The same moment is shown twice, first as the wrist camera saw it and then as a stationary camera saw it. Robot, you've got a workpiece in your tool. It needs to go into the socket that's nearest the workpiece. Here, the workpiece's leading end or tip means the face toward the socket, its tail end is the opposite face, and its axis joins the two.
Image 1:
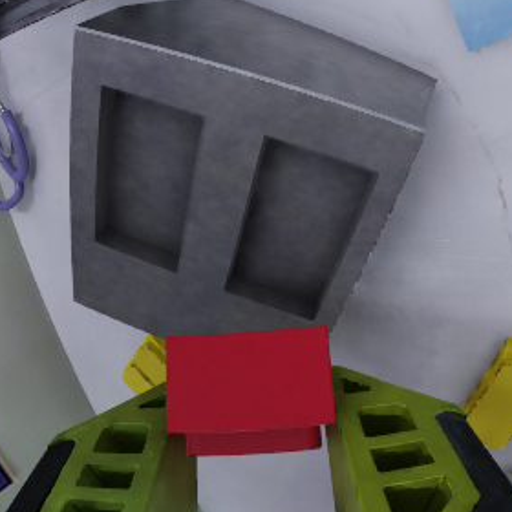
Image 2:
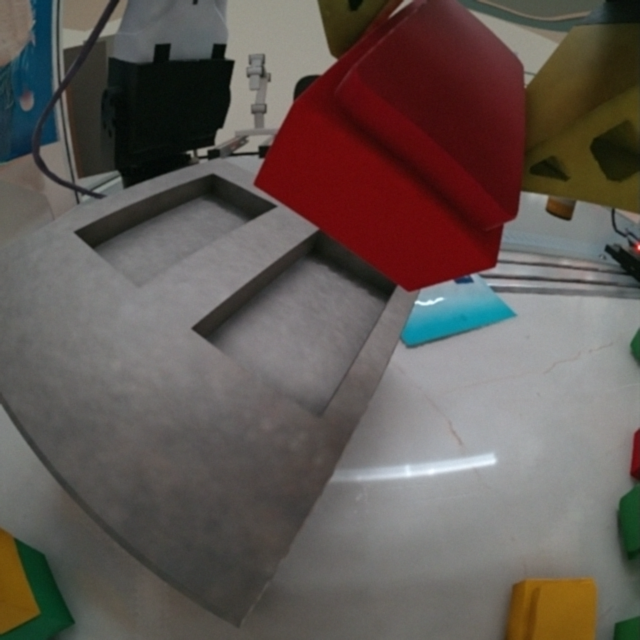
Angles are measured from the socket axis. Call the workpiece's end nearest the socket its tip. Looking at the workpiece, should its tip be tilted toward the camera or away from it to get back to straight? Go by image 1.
away
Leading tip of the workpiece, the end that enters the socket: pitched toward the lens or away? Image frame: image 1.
Toward the lens
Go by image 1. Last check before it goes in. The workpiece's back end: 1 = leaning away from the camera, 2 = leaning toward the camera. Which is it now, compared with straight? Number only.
1
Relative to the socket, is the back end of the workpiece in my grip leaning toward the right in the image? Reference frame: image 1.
Yes
